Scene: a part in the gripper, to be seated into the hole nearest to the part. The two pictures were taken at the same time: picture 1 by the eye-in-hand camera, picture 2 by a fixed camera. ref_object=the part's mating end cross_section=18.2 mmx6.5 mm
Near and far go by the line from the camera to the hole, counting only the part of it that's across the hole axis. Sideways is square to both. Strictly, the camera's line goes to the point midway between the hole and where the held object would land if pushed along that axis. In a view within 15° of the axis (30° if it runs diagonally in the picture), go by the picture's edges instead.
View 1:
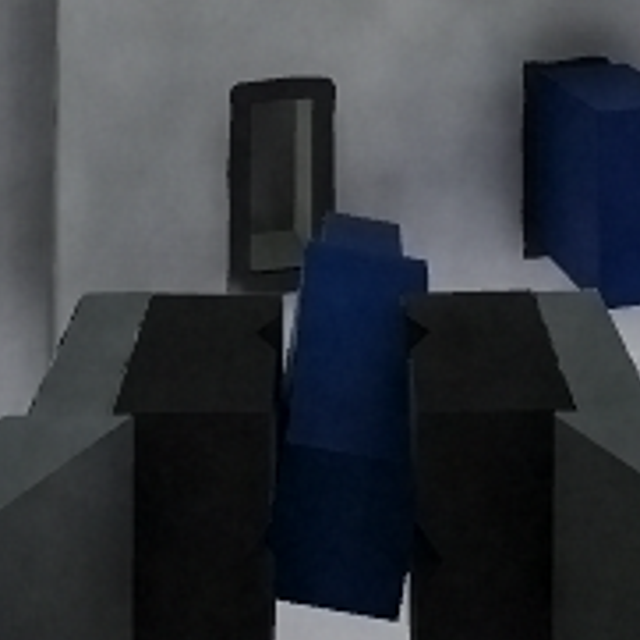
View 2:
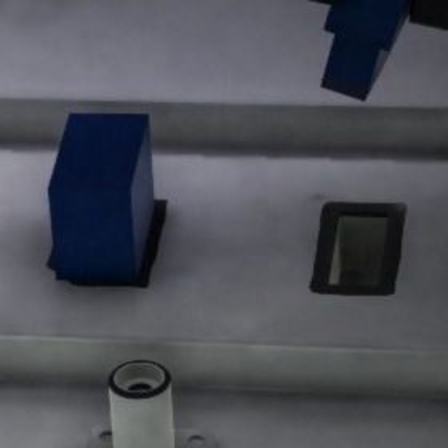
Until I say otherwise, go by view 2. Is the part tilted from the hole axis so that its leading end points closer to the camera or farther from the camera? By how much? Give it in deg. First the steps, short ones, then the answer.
If it were straight, the part would be seen about 60° from end-on
It's seen about 59° from end-on
Its back end leans 60 - 59 = 1° closer to the camera, so its leading end points farther from the camera
Final answer: Farther, 1°
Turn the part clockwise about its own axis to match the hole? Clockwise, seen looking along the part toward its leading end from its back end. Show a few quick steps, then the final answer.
Across its leading end, its midline runs from [337, 55] to [381, 70]
Matched to the hole, that would run from [336, 57] to [381, 68]
So it's rolled about 10° clockwise
Final answer: No
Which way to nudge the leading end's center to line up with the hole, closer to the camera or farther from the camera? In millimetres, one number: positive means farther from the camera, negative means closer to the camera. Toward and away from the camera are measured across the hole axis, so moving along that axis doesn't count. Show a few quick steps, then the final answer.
View 2: leading end at [359, 63], hole at [358, 247]
View 1: leading end at [344, 323], hole at [282, 186]
Let g be the gap along the axis, d the offset away from view 2's camera, and s the offset to the right in view 2
s ≈ 0.5 mm
In view 2 it looks 25.8 mm out along the axis: 0.83 g + 0.56 d = 25.8
In view 1 it looks 12.2 mm out along the axis: 0.4 g + 0.86 d - 0.32 s = 12.2
Solving: g = 31.2 mm, d = -0.1 mm
Final answer: 0.1
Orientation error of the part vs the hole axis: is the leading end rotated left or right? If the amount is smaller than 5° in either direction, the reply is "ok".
Left
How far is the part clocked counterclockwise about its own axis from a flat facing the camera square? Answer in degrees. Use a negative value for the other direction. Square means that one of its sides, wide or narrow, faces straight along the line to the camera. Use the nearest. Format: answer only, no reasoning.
-6
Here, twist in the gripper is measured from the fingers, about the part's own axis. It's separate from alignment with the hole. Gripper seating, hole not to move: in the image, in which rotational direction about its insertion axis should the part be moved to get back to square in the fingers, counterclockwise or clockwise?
Counterclockwise
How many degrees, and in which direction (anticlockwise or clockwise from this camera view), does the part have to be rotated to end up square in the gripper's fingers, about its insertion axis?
10°, anticlockwise
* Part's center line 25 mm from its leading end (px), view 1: [341, 522]
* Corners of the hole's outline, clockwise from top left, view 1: [250, 102], [314, 97], [313, 269], [249, 276]
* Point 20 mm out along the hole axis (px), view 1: [321, 265]
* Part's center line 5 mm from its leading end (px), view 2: [367, 33]
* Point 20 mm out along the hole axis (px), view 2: [356, 130]
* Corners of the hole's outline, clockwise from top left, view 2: [338, 210], [389, 212], [379, 286], [326, 284]
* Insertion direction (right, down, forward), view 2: [0.09, 0.82, 0.57]
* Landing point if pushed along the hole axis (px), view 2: [361, 248]
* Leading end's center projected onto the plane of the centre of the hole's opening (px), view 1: [278, 185]
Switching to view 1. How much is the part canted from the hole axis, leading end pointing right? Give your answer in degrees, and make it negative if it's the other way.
13
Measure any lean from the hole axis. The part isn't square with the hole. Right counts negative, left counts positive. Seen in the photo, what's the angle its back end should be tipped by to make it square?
-13°
